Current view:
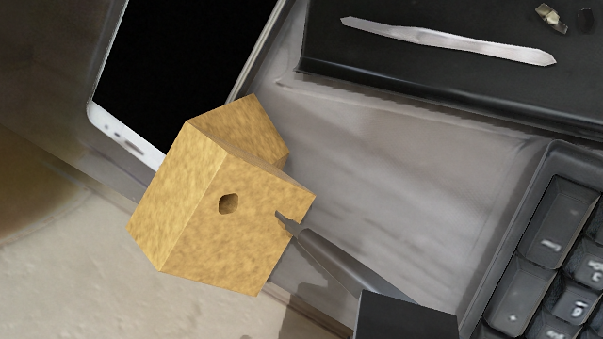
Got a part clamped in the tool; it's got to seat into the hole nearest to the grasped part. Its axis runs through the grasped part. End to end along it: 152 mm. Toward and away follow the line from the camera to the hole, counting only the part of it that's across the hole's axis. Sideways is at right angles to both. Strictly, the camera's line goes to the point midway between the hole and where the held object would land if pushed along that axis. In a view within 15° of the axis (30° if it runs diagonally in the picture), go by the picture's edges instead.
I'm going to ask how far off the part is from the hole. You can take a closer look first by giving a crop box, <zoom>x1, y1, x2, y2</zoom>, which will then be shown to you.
<zoom>180, 120, 350, 290</zoom>
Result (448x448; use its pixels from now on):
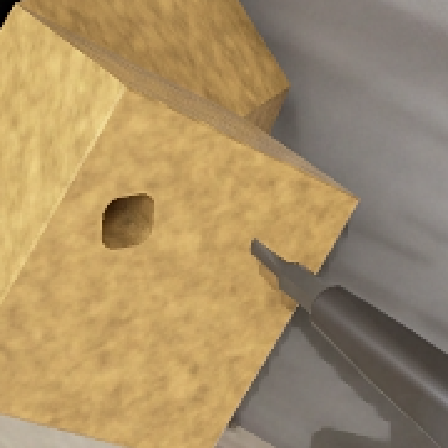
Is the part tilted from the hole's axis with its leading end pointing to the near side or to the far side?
near side
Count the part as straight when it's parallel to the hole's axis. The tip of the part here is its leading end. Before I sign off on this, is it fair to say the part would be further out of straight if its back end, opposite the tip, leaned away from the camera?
Yes
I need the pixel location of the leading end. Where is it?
(251, 245)
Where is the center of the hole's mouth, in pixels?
(128, 221)
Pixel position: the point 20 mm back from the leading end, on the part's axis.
(354, 327)
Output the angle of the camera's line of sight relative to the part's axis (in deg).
55
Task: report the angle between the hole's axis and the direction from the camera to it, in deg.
39
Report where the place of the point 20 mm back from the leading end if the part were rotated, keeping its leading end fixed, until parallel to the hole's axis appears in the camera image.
(339, 315)
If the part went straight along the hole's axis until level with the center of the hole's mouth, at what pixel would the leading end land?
(148, 162)
